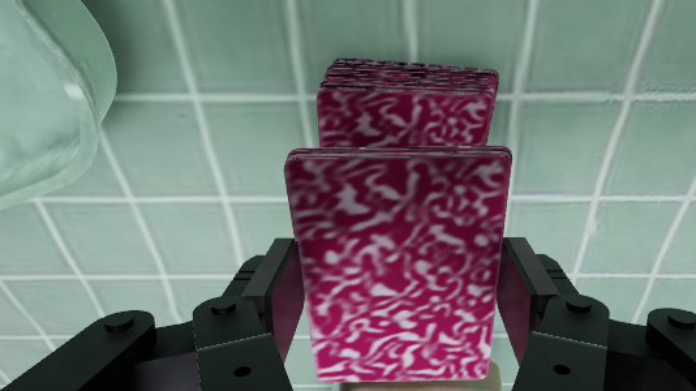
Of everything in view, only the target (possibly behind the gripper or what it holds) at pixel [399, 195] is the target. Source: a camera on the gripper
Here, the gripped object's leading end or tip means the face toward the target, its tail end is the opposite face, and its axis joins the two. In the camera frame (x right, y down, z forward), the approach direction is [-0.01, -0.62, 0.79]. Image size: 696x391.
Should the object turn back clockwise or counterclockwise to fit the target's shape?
clockwise

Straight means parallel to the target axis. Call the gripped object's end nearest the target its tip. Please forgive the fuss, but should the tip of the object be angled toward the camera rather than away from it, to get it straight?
Yes

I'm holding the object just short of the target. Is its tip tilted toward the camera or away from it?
Away from the camera.

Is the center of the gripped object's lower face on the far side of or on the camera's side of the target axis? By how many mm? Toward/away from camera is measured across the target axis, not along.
7.4 mm to the camera's side

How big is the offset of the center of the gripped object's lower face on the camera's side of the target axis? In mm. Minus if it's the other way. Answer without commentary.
7.4

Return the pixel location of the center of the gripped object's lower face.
[401, 277]

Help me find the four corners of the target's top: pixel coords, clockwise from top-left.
[314, 87], [496, 94], [463, 276], [326, 273]

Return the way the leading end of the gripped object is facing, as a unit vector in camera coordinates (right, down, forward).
[-0.01, -0.53, 0.85]

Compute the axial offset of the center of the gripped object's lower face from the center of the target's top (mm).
44.9

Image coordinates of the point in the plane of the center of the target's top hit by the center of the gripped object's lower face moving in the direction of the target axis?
[400, 180]

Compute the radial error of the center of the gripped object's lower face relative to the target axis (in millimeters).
7.4
